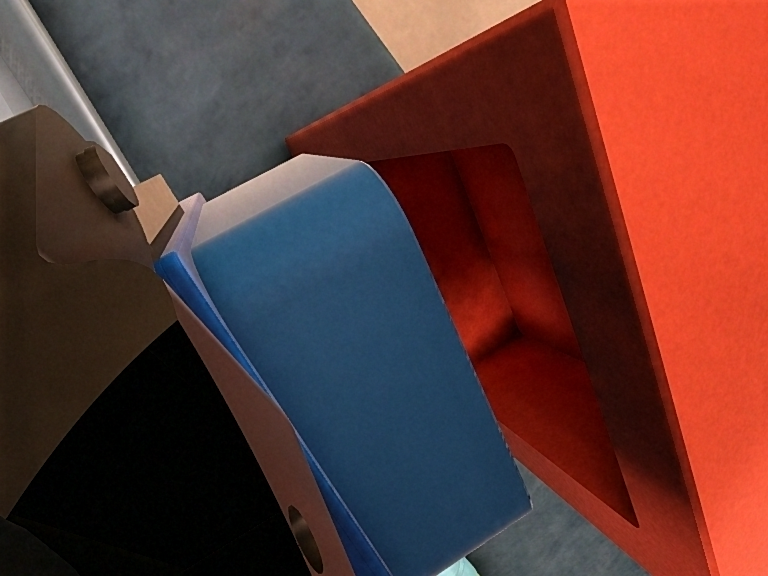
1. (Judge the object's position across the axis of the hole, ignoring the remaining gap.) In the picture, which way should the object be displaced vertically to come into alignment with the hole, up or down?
Down

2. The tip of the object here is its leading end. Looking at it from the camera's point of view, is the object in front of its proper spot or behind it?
front

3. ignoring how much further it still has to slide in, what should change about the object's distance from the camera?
make it farther

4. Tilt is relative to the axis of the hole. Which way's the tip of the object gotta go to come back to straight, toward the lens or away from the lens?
Away
